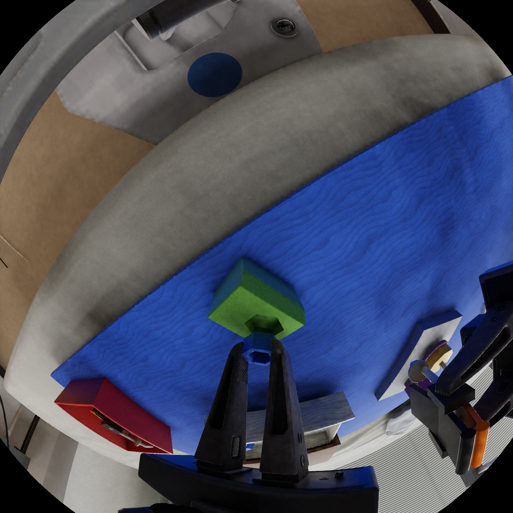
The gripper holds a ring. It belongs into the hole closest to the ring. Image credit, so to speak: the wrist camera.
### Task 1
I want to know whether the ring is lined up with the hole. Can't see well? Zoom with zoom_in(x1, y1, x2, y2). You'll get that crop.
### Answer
zoom_in(220, 290, 320, 390)
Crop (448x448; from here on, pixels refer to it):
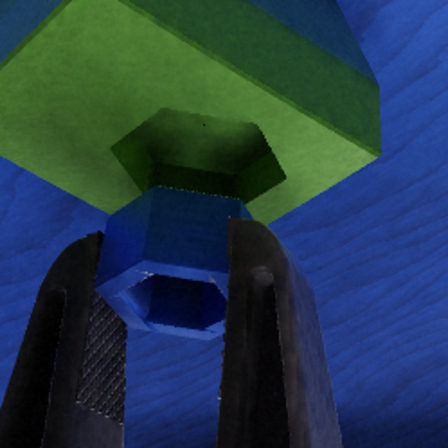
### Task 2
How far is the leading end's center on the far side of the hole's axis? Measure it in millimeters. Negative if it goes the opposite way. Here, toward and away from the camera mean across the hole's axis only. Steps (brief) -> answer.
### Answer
Leading end at [188, 230], hole at [198, 164]
Gap along the axis ≈ 7.1 mm
Pushed straight in, it lands at [194, 190]
Its miss has a component of 26.6 px farther from the camera
Scale that way ≈ 4.07 px/mm
Offset = 26.6 / 4.07 = 6.5 mm
Final answer: 6.5
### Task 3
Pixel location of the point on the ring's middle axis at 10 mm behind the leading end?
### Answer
[180, 290]
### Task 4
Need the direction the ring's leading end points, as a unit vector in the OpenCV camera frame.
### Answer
[0.13, -0.56, 0.82]
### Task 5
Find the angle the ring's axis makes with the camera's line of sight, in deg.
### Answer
57 degrees
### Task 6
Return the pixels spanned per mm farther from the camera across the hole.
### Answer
4.2
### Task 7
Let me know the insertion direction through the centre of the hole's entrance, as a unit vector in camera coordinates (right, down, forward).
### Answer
[0.13, -0.56, 0.82]
